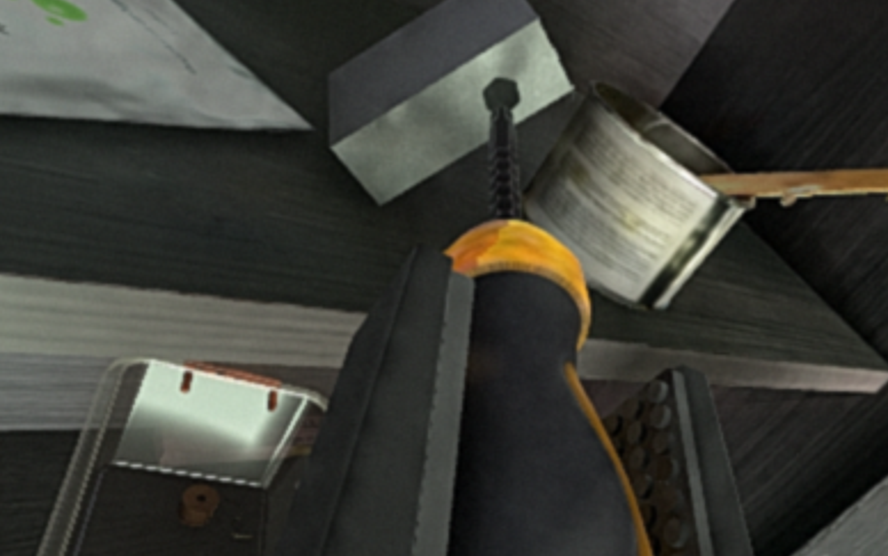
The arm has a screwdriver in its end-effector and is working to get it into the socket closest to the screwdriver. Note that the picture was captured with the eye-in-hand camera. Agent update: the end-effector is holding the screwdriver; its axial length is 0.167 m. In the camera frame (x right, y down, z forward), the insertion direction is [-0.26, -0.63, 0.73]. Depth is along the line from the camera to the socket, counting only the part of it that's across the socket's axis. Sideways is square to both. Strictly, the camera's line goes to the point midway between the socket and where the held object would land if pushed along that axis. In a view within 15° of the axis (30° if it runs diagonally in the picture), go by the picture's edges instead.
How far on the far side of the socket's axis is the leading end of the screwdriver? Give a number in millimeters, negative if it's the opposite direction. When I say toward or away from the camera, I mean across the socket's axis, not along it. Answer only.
0.3
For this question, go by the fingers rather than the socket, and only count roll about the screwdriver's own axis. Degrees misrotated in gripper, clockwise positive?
+11°
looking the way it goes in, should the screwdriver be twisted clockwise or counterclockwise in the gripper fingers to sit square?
counterclockwise
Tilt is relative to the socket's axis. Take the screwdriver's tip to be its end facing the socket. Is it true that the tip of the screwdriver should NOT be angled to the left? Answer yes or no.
no
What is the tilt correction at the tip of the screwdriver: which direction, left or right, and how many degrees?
Left, 10°
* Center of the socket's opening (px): (501, 96)
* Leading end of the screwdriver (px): (501, 106)
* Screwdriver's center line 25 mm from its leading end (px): (503, 156)
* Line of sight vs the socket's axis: 25 degrees
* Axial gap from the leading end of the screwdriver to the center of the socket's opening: 4.3 mm
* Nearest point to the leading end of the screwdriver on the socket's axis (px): (505, 103)
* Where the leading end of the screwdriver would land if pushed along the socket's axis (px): (498, 99)
